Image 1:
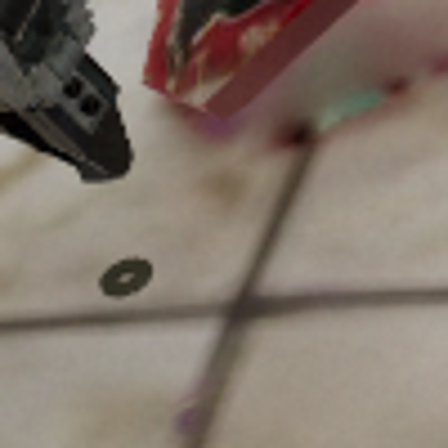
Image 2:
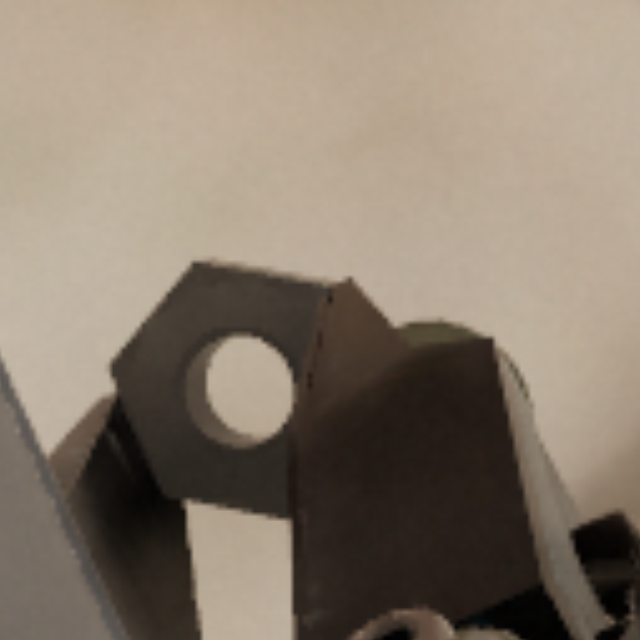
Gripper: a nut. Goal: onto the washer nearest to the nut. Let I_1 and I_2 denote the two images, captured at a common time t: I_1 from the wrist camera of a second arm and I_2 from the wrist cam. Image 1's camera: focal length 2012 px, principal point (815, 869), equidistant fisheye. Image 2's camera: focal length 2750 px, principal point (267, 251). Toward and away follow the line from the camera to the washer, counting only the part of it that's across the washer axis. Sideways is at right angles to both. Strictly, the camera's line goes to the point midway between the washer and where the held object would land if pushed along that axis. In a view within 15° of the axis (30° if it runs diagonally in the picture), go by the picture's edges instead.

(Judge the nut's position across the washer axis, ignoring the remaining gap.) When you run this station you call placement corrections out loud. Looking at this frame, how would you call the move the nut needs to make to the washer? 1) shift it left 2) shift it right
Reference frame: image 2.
2
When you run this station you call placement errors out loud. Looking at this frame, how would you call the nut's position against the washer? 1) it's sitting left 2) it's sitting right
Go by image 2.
1
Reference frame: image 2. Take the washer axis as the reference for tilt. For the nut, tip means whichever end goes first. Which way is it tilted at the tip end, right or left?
left
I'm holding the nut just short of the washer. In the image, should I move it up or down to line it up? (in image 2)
down
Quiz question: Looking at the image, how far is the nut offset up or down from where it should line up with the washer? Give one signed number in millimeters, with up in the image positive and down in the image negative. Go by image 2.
+6.9 mm
